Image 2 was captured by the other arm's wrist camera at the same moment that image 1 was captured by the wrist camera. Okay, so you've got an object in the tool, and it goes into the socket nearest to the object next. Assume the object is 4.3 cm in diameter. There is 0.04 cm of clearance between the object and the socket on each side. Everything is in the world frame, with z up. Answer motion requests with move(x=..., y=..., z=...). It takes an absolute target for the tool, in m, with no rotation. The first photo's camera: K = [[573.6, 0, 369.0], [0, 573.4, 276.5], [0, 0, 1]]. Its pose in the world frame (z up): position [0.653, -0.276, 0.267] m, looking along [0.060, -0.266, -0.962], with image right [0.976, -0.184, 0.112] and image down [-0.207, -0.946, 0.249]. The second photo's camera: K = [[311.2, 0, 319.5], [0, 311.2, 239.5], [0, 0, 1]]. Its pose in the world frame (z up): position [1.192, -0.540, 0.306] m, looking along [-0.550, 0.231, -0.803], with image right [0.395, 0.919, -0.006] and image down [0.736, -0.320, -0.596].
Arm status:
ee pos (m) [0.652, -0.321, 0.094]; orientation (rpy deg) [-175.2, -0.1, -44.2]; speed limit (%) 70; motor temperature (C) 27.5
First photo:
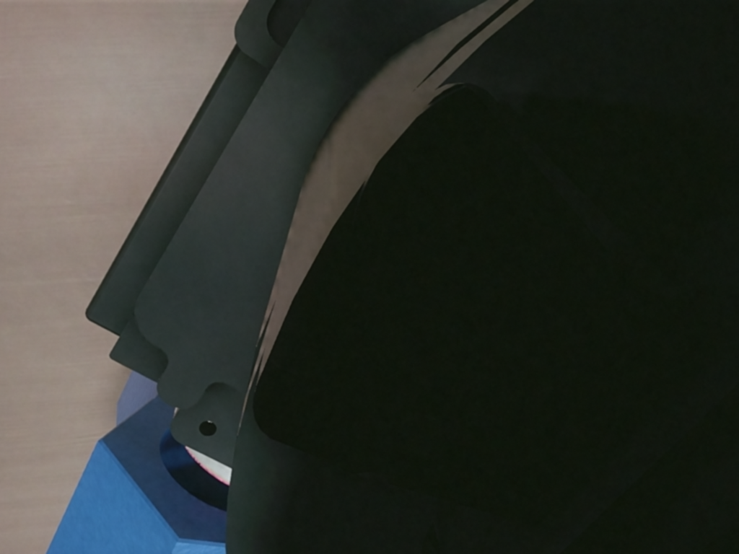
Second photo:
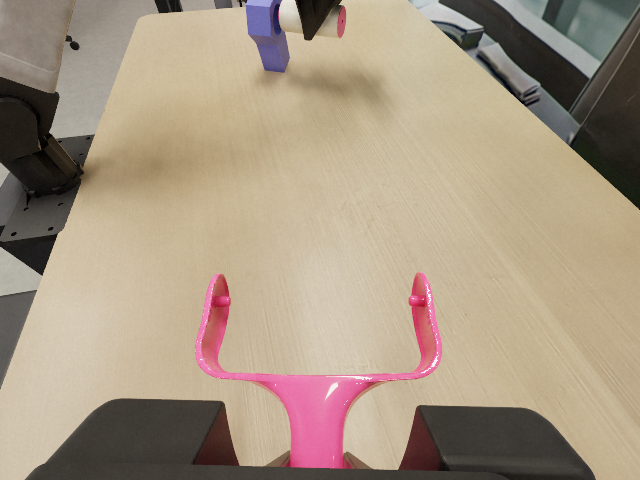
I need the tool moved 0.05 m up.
move(x=0.652, y=-0.321, z=0.144)

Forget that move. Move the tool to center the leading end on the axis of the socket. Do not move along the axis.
move(x=0.653, y=-0.322, z=0.087)
